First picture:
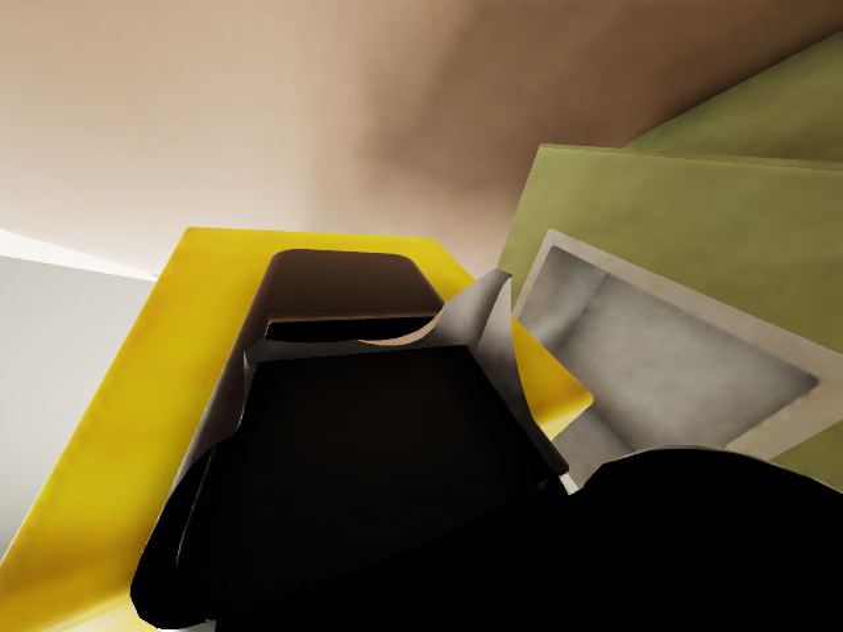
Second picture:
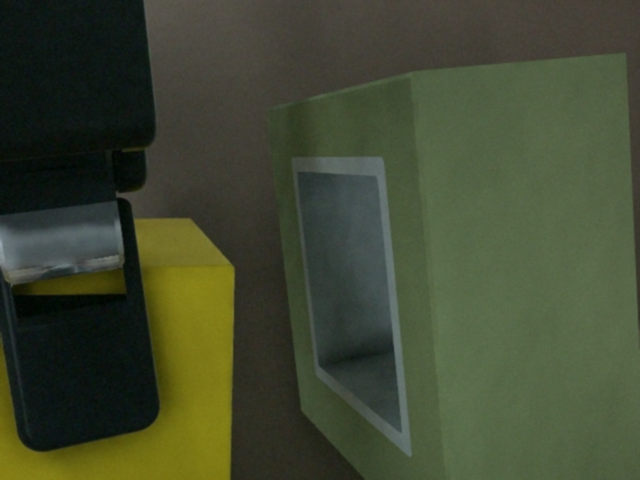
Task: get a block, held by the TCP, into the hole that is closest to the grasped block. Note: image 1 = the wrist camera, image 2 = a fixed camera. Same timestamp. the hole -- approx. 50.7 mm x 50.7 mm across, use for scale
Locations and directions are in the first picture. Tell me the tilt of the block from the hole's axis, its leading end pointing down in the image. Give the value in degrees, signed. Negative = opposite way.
-5.4

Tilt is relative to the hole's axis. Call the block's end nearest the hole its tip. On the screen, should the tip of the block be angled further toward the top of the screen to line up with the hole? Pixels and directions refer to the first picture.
No

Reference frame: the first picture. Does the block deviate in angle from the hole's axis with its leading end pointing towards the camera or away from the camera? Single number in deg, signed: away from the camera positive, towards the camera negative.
5.0

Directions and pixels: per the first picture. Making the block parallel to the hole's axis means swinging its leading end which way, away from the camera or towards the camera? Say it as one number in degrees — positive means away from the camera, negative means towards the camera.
-5.0

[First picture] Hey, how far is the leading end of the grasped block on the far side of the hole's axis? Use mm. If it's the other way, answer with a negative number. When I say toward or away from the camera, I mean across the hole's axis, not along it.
7

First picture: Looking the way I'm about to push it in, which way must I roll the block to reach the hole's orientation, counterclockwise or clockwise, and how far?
Counterclockwise, 5.1°.

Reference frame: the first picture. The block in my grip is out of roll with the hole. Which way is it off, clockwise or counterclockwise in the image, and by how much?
Clockwise, by 5.1°.

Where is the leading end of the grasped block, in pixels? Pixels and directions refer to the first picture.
(452, 371)

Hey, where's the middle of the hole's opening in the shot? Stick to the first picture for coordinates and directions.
(576, 372)

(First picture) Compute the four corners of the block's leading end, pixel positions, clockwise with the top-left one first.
(433, 236), (600, 398), (471, 512), (401, 362)

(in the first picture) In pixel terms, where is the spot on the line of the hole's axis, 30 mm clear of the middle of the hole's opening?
(477, 387)

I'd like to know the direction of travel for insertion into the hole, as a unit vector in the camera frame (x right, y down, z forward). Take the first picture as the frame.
[0.94, -0.03, 0.34]

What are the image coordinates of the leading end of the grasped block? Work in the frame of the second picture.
(209, 352)

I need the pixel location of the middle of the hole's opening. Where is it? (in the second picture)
(343, 287)

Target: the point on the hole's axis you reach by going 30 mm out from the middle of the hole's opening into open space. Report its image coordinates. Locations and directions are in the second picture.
(209, 311)

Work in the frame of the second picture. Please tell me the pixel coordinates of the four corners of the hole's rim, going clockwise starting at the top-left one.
(296, 171), (377, 176), (402, 435), (318, 365)

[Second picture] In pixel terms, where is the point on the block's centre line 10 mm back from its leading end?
(159, 356)

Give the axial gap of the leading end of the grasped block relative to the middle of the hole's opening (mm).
32 mm

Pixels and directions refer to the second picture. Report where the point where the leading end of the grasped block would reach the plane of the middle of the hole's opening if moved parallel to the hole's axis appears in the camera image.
(351, 324)

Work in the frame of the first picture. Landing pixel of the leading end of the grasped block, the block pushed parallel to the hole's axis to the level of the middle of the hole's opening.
(549, 359)
